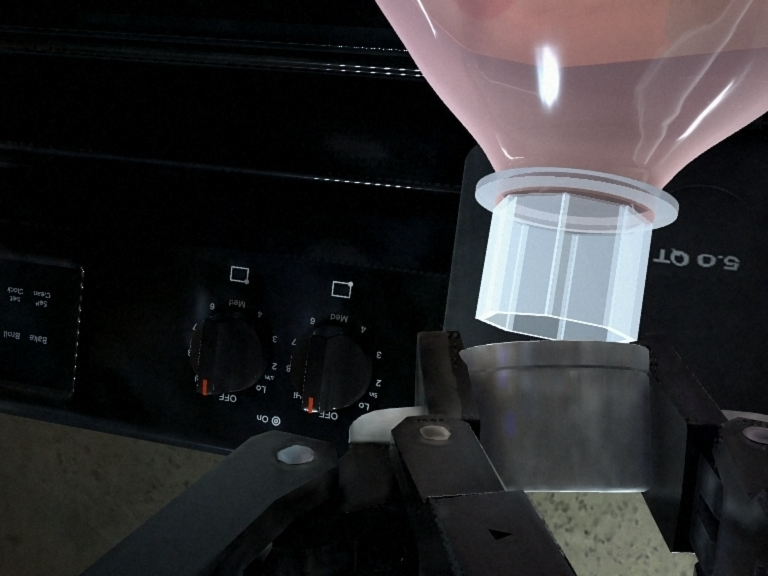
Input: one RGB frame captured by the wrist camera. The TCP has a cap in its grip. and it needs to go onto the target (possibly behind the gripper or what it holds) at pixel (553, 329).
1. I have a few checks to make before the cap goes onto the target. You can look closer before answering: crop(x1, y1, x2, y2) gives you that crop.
crop(430, 200, 760, 530)
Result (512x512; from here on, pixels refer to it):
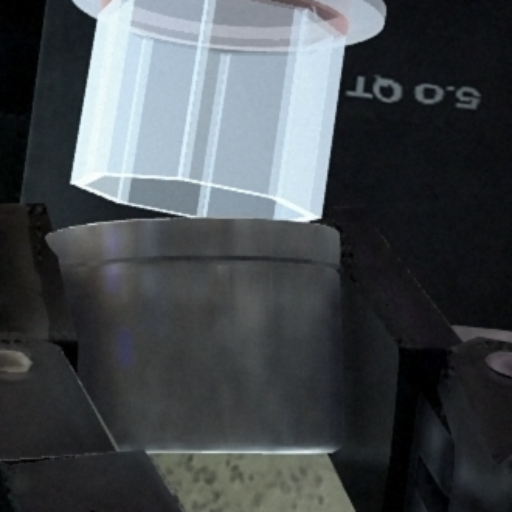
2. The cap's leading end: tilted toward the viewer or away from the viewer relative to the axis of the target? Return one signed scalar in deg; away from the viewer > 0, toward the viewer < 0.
+1
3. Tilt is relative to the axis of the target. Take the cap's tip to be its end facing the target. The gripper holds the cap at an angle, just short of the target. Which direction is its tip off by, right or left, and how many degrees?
Left, 10 degrees
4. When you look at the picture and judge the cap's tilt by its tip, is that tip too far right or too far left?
The tip is too far left.
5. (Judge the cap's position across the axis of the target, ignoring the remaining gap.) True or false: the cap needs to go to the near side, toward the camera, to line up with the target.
True
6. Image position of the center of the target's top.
[191, 201]
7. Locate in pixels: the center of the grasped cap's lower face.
[187, 234]
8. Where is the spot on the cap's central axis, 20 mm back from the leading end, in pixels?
[195, 420]
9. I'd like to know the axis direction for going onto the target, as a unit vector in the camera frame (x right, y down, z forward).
[0.17, -0.97, 0.18]
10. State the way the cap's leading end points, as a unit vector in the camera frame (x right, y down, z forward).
[0.00, -0.98, 0.22]
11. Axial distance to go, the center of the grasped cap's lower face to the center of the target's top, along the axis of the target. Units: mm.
3 mm
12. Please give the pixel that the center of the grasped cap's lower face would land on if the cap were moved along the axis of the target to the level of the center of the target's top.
[191, 207]
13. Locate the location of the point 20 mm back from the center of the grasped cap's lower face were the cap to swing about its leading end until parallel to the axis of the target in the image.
[161, 417]
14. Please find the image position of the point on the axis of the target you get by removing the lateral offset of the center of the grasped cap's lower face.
[187, 228]
